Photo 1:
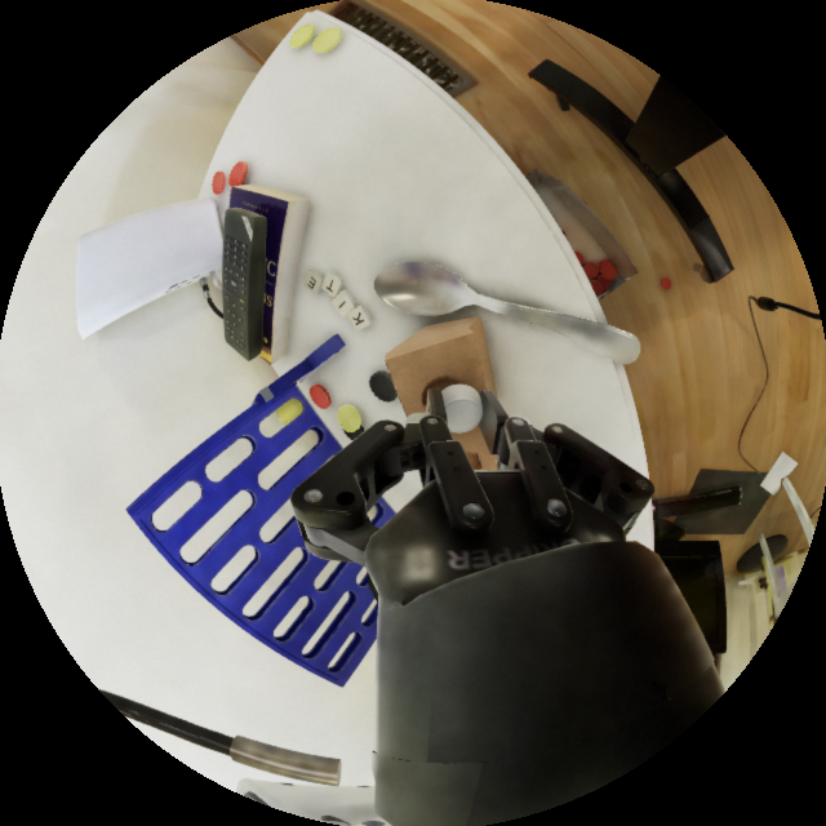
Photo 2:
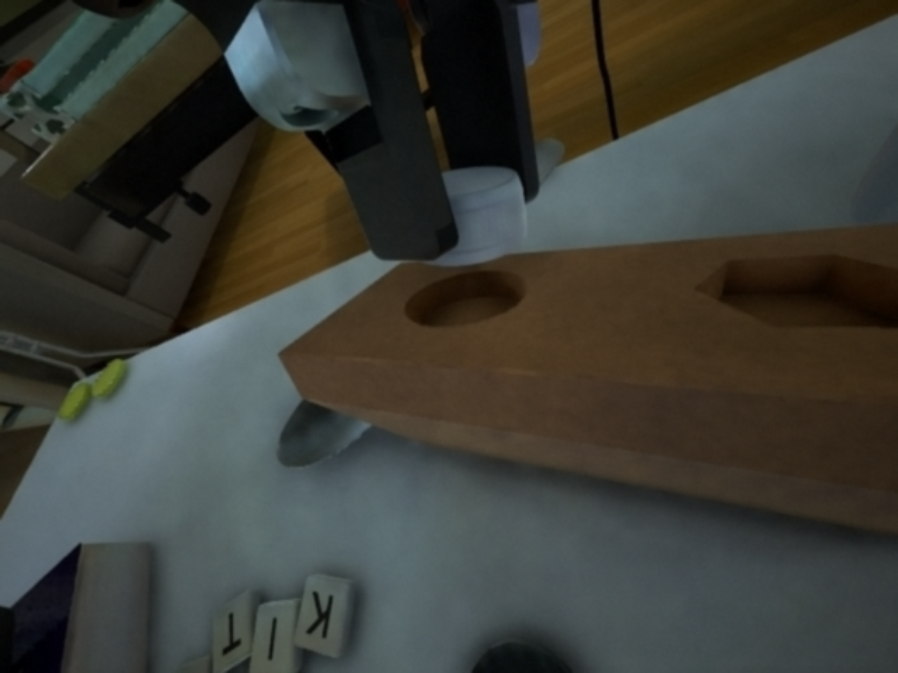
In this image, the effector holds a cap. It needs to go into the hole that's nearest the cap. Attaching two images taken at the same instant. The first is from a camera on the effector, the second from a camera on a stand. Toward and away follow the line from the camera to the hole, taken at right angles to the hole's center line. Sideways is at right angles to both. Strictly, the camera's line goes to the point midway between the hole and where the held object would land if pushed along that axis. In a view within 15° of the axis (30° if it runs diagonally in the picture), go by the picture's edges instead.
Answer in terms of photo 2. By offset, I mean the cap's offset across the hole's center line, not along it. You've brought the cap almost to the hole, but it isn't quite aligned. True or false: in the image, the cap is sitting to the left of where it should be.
False
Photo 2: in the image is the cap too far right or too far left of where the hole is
too far right
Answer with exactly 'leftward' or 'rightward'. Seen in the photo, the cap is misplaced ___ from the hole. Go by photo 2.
rightward
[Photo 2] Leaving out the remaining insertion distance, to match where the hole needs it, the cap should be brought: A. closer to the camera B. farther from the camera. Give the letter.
A
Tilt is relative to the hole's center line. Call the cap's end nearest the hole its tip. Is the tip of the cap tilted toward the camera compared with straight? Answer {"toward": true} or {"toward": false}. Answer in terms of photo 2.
{"toward": false}
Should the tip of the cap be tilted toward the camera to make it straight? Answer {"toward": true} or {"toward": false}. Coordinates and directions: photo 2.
{"toward": true}
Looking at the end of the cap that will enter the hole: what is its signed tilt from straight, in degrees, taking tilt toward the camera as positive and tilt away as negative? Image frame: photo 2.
-7.5°
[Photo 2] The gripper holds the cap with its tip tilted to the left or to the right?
The tip is tilted to the left.
